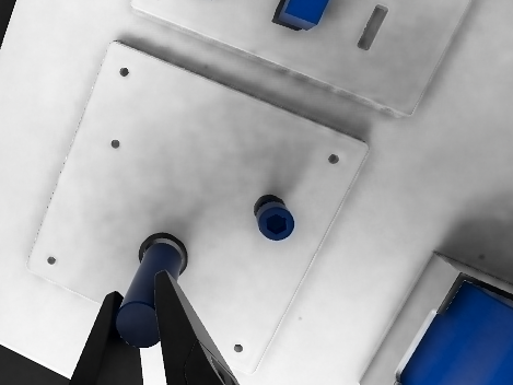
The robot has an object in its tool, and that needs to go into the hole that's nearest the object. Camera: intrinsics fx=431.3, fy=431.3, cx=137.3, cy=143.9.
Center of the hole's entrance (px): (163, 257)
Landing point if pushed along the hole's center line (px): (163, 257)
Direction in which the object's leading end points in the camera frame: [0.21, -0.16, 0.97]
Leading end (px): (163, 260)
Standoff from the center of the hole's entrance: 2.5 mm
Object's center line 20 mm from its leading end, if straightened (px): (157, 280)
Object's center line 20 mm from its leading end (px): (155, 282)
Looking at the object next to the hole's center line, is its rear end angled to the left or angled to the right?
Left
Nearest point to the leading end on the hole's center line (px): (162, 259)
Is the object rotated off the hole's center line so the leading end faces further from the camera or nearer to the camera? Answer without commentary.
Nearer
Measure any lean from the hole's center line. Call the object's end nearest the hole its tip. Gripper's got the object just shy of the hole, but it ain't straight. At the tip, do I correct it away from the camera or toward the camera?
Away
